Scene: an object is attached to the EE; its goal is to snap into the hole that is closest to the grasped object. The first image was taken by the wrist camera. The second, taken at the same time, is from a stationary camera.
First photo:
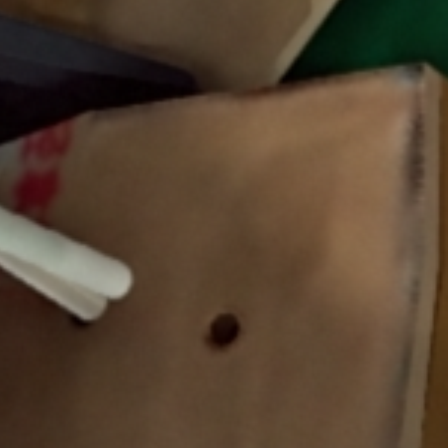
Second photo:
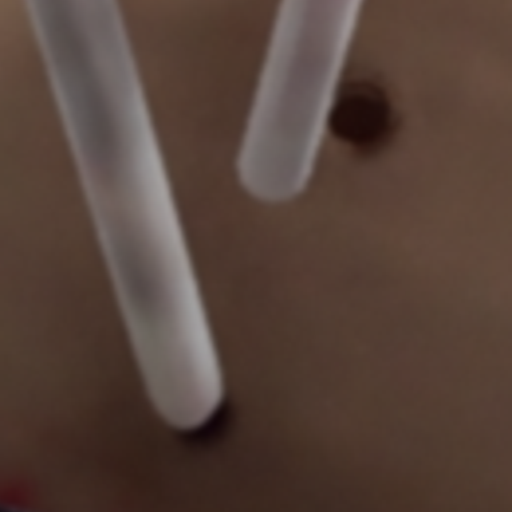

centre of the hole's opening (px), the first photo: [224, 329]
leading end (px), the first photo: [119, 281]
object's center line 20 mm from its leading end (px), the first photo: [24, 239]
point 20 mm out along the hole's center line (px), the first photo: [128, 277]
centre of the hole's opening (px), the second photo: [357, 112]
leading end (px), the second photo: [272, 170]
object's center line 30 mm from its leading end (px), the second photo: [309, 42]
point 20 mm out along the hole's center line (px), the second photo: [358, 33]
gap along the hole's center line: 11.2 mm
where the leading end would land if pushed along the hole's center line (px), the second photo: [274, 213]
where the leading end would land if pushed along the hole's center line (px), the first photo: [171, 309]
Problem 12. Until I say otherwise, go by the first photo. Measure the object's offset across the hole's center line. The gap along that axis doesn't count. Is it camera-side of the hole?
No.
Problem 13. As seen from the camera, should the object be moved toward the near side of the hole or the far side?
near
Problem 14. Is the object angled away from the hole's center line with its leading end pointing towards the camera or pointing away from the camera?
away
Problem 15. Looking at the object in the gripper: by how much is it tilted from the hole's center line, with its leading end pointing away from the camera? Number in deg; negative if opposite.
4
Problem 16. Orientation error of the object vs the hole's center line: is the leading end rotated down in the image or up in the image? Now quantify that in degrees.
up, 3°
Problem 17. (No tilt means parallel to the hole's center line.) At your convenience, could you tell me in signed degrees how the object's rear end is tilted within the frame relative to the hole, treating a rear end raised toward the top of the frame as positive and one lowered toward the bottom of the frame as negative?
-3°
